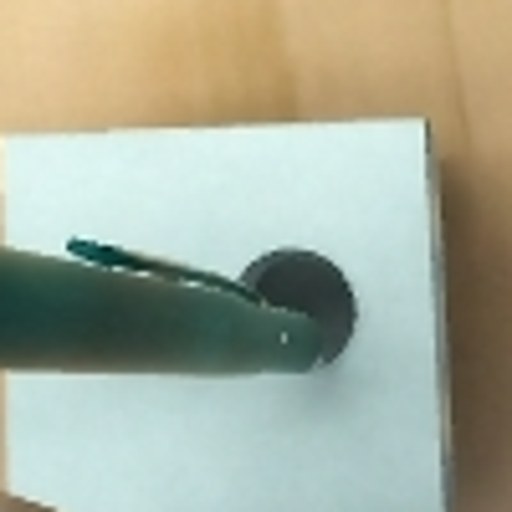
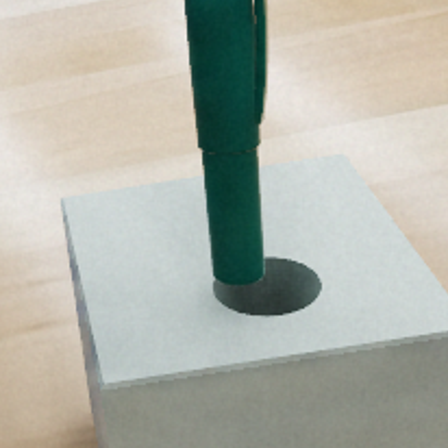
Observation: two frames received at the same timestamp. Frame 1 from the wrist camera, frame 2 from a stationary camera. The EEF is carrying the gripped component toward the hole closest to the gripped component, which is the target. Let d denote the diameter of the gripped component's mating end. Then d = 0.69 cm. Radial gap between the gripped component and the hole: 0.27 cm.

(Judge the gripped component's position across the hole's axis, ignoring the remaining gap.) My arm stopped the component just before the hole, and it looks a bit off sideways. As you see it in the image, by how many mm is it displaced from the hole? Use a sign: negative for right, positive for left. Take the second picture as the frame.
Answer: +3 mm
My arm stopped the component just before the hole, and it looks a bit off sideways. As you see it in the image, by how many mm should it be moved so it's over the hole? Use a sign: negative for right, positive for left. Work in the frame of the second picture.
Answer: -3 mm
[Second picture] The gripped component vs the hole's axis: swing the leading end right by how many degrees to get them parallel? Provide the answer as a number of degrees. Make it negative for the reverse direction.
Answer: 0.9
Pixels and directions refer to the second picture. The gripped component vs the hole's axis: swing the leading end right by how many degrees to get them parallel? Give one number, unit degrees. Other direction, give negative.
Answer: 0.9
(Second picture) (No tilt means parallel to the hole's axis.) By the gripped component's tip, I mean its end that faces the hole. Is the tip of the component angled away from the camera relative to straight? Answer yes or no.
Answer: no
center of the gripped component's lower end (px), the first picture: [293, 342]
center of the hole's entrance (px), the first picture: [292, 310]
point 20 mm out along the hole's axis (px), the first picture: [269, 310]
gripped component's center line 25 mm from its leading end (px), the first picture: [216, 332]
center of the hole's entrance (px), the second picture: [266, 285]
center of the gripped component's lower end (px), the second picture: [239, 277]
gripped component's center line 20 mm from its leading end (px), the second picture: [227, 110]
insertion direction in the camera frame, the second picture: [0.15, 0.92, 0.35]
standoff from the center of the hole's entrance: 2 mm
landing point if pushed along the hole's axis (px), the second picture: [240, 290]
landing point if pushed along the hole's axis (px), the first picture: [295, 342]
